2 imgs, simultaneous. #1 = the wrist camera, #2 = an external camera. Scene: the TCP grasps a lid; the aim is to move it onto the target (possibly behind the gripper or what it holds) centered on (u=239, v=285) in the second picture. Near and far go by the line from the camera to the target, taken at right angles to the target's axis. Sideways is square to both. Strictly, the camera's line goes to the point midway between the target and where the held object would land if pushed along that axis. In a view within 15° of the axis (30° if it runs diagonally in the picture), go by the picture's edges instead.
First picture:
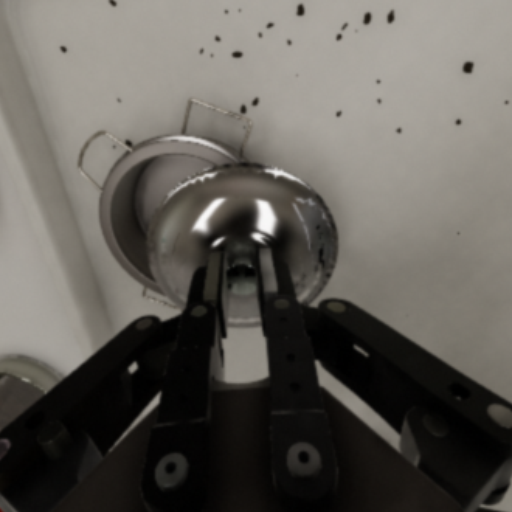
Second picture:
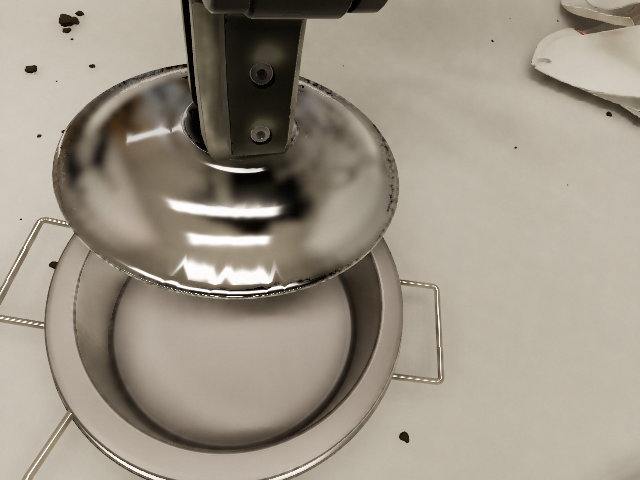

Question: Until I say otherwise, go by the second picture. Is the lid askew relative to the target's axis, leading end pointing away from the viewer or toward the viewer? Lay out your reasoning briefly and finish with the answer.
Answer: If it were straight, the lid would be seen about 40° from end-on
It's seen about 48° from end-on
Its rear end leans 48 - 40 = 8° away from the viewer, so its leading end points toward the viewer
So: toward
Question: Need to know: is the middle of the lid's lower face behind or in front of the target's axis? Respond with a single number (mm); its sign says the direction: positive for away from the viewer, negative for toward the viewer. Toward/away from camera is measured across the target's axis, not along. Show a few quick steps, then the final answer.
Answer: The second picture: leading end at (240, 154), target at (239, 285)
The first picture: leading end at (242, 255), target at (183, 230)
Let g be the gap along the axis, d the offset away from the second picture's camera, and s the offset to the right in the second picture
s ≈ -0.5 mm
In the second picture it looks 38.3 mm out along the axis: 0.38 g + 0.92 d + 0.01 s = 38.3
In the first picture it looks -5.4 mm out along the axis: 0.52 g - 0.36 d + 0.78 s = -5.4
Solving: g = 14.9 mm, d = 35.5 mm
So: 35.5
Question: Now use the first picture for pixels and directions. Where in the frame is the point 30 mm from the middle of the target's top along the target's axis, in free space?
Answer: (165, 258)
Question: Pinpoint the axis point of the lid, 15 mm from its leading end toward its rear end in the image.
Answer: (242, 272)
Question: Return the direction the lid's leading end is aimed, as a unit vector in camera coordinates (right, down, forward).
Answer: [0.00, -0.48, 0.88]
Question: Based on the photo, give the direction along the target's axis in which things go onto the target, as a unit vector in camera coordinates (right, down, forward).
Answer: [0.14, -0.46, 0.88]
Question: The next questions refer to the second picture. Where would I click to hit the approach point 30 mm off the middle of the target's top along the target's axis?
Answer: (240, 233)
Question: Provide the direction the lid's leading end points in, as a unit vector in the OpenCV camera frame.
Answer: [-0.17, 0.60, 0.78]
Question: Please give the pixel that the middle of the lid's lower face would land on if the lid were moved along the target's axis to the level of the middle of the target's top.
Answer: (239, 184)
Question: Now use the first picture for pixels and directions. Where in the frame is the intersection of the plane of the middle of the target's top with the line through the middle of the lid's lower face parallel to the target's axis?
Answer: (245, 241)
